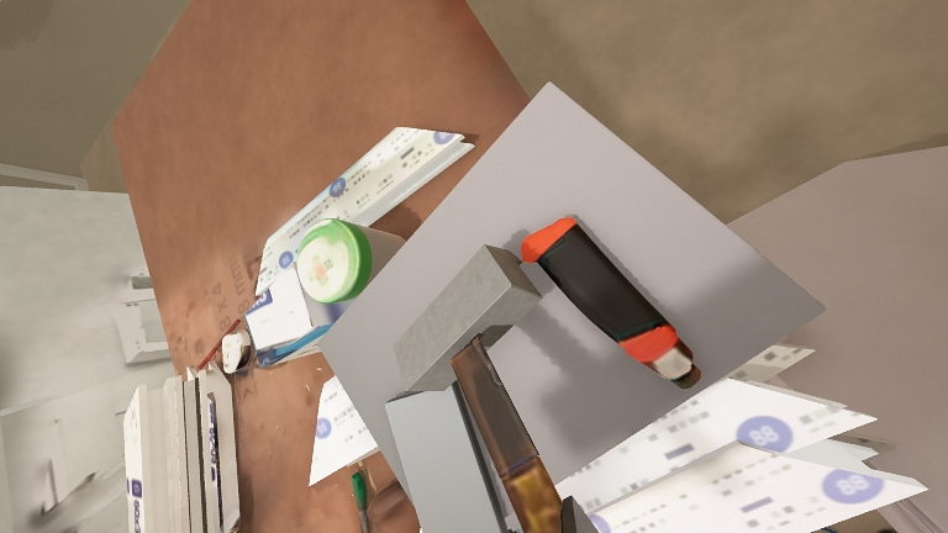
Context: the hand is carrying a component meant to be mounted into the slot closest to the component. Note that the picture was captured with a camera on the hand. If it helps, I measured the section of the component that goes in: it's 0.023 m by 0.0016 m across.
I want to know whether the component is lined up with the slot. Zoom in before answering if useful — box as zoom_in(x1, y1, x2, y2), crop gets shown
zoom_in(330, 250, 600, 520)
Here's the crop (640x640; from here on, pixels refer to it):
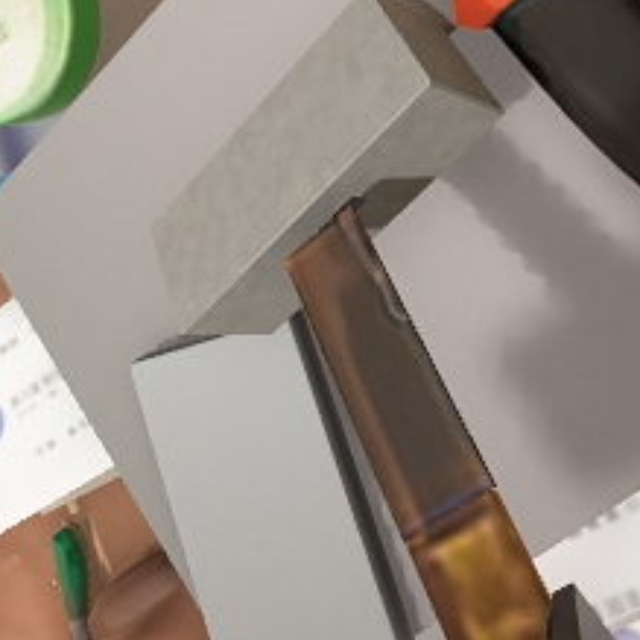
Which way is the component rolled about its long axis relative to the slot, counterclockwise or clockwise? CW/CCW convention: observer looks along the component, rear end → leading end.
Clockwise
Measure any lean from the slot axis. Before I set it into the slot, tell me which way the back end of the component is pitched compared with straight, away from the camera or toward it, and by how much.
Away from the camera by 6°
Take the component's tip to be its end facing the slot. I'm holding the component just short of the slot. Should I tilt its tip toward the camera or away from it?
Away from the camera.
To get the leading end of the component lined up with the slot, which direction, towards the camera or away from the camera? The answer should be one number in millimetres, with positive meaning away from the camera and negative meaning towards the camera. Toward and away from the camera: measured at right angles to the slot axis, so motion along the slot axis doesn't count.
+14.3
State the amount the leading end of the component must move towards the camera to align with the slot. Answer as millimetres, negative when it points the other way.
-14.3
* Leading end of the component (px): (317, 233)
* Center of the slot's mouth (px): (326, 231)
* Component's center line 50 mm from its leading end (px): (418, 447)
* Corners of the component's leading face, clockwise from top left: (283, 259), (349, 205), (352, 206), (287, 259)
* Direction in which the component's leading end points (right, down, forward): [-0.42, -0.71, 0.57]
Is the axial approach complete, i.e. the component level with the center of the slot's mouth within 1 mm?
No
